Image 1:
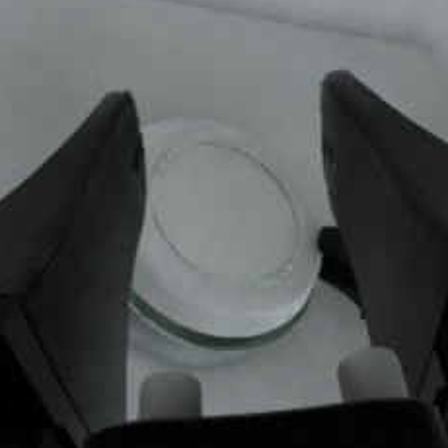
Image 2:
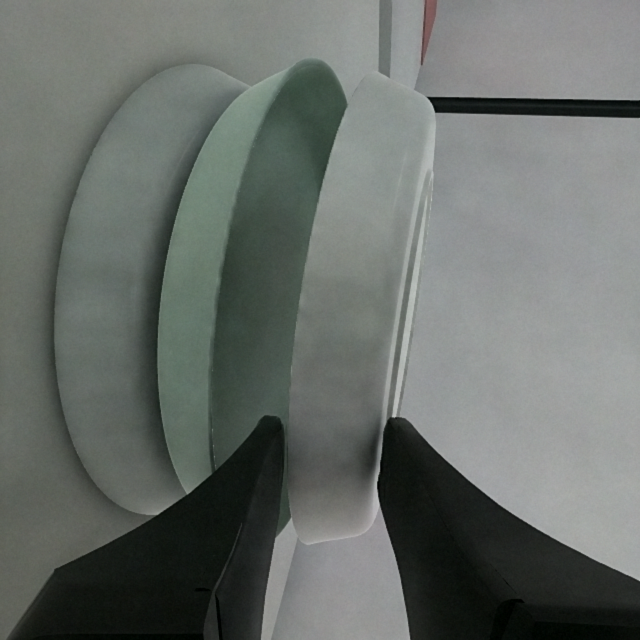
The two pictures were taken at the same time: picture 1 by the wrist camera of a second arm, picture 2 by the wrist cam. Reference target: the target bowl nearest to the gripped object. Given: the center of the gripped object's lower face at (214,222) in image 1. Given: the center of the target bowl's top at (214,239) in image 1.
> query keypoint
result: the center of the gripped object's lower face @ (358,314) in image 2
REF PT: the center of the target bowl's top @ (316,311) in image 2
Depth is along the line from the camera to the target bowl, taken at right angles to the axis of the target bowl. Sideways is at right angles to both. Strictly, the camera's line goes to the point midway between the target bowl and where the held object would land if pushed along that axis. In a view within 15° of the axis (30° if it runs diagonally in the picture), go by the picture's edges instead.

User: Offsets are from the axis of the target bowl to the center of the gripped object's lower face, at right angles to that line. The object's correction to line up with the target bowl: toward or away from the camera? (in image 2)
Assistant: Toward

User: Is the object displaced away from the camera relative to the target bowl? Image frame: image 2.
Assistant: Yes
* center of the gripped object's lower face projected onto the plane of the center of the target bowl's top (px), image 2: (322,309)

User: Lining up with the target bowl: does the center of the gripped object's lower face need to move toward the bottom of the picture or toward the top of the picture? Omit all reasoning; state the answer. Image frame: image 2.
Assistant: down

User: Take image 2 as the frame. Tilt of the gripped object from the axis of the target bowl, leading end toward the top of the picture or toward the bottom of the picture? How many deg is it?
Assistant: up, 1 deg
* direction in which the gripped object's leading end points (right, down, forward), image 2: [-0.96, -0.15, 0.24]
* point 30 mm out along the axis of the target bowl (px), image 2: (386,320)
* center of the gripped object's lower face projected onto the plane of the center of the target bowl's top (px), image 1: (204,232)

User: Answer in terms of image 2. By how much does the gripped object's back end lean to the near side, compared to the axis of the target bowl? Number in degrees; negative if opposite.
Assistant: 1
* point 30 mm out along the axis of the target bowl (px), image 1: (233,221)
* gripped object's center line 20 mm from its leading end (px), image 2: (404,320)
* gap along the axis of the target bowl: 16.7 mm
